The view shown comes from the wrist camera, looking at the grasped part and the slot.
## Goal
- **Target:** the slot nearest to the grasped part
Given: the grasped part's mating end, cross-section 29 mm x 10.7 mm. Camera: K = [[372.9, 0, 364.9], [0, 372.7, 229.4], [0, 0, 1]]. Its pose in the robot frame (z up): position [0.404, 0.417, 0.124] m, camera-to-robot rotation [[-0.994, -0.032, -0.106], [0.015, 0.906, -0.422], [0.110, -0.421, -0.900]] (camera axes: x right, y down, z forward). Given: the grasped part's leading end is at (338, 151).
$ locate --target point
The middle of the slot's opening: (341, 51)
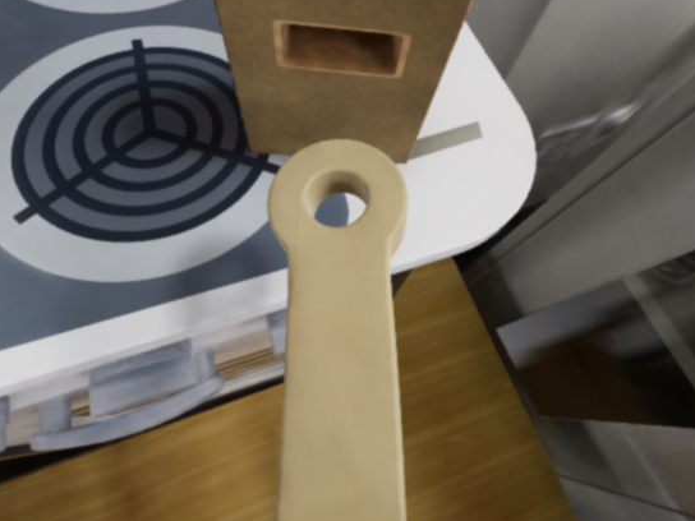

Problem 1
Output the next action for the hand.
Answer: Twist the grasped part 10° clockwise, as seen from its rear end. Then guide it straight in.

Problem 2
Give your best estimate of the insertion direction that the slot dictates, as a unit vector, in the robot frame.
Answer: [-0.01, -1.00, 0.00]

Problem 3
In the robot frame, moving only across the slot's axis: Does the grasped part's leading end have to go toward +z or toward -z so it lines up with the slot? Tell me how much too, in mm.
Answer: 0.1 mm -z

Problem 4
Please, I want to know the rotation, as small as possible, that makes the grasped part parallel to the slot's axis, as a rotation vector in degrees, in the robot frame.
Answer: [0, 0, -2]

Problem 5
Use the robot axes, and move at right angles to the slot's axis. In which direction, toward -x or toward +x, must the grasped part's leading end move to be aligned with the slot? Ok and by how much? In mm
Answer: 0.3 mm -x
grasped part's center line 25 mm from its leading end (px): (338, 252)
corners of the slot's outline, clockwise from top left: (280, 21), (405, 35), (394, 76), (283, 64)
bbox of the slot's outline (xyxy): [280, 21, 405, 76]
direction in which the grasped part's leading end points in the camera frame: [-0.04, -0.91, 0.41]
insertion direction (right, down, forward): [-0.01, -0.91, 0.42]
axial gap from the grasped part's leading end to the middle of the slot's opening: 32.9 mm
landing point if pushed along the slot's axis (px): (341, 50)
